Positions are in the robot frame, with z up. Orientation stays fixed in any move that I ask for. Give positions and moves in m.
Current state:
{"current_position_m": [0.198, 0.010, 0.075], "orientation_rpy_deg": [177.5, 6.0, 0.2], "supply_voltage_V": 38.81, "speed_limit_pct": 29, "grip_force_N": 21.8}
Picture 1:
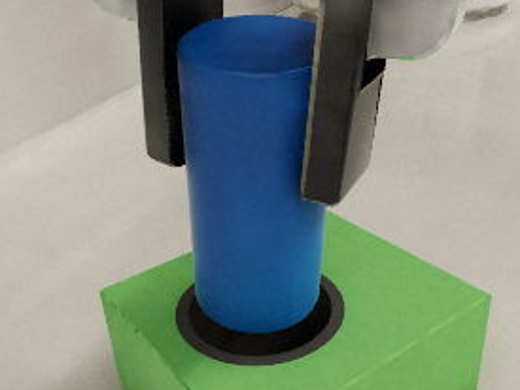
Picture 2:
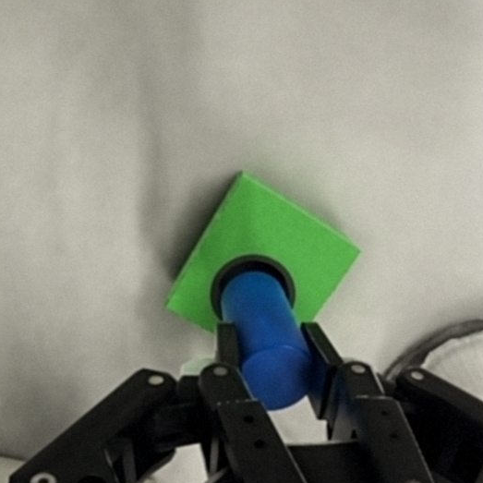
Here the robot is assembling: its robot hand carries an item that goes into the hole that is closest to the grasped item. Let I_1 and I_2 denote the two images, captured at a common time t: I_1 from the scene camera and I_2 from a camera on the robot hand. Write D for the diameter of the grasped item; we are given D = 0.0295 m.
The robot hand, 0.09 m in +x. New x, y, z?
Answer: [0.288, 0.010, 0.075]
